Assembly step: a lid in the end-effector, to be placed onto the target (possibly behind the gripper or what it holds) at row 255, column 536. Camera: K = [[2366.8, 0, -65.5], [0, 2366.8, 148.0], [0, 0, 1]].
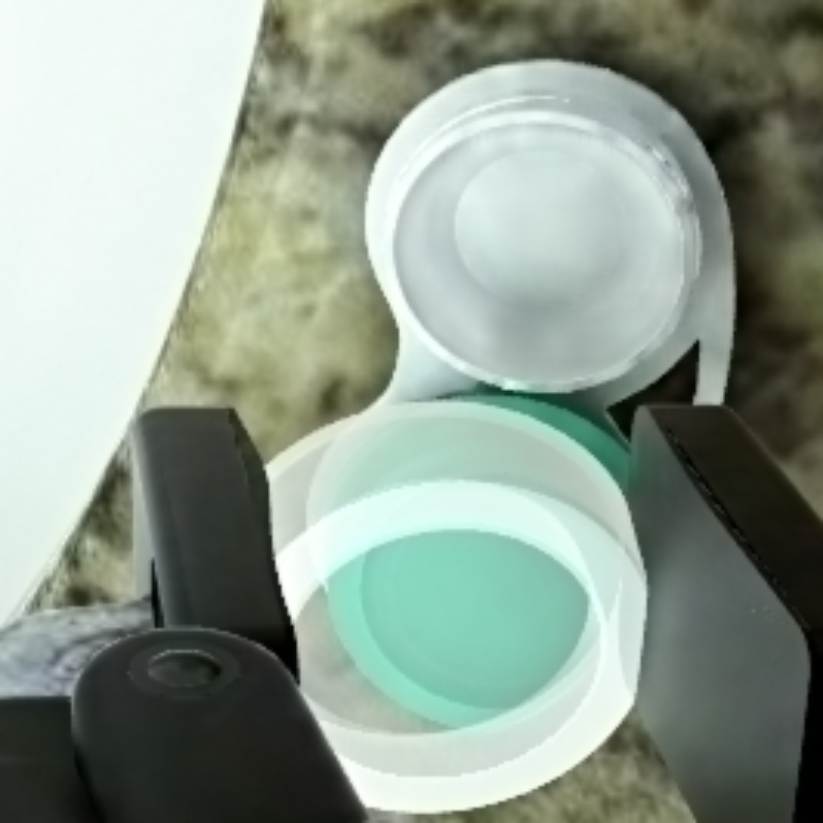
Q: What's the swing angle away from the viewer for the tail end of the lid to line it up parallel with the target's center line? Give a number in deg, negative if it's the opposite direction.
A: -5
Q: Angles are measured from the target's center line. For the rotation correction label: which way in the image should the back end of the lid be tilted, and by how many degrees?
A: Left, 17°
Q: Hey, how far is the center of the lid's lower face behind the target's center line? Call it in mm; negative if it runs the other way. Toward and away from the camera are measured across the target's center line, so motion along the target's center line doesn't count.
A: 9.4
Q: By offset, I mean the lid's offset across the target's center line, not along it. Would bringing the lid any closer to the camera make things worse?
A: No
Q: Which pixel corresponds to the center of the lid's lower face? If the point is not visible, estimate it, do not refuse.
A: (420, 579)
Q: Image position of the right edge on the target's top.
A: (696, 286)
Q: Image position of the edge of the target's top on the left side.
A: (381, 225)
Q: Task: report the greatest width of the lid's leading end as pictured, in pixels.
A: 435 px
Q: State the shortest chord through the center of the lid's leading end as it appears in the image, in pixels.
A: 342 px
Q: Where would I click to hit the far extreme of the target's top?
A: (509, 391)
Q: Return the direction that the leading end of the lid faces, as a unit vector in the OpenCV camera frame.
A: [0.01, -0.46, 0.89]
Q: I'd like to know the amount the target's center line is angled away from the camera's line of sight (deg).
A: 23°
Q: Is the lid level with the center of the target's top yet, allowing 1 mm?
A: no
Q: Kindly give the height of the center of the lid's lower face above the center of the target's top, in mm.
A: 42.3 mm
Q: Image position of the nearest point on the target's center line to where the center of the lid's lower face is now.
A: (498, 481)
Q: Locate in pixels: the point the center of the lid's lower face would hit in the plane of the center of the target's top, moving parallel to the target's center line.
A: (472, 341)
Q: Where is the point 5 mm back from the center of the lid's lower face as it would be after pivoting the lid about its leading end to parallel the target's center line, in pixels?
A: (413, 614)
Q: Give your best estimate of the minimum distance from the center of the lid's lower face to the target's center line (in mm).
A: 10.2 mm
